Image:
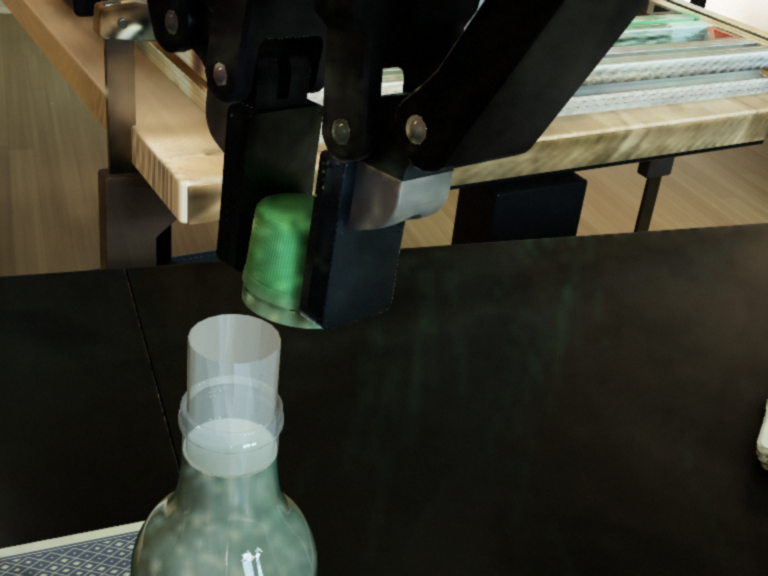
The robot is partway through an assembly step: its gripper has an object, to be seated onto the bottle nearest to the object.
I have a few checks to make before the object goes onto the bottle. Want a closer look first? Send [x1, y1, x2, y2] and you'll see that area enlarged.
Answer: [200, 150, 530, 480]
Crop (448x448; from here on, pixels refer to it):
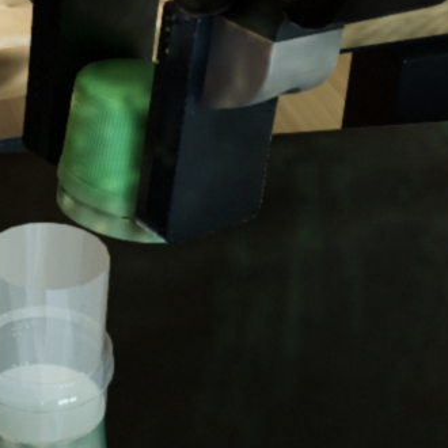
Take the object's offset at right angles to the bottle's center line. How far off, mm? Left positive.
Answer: -13.5 mm
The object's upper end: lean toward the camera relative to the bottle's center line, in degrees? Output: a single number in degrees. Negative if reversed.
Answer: -5
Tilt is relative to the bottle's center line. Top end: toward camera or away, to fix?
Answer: toward
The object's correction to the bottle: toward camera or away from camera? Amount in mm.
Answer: Toward camera, 2.6 mm.
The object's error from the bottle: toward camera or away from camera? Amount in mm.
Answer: Away from camera, 2.6 mm.
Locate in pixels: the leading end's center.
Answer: x=130, y=208
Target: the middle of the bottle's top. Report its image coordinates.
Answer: x=46, y=254
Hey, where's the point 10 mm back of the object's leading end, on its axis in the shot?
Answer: x=141, y=154
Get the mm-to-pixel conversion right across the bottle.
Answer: 6.0
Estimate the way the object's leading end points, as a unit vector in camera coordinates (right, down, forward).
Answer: [-0.20, 0.90, 0.39]
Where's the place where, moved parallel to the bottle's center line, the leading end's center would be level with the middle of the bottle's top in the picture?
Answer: x=127, y=250
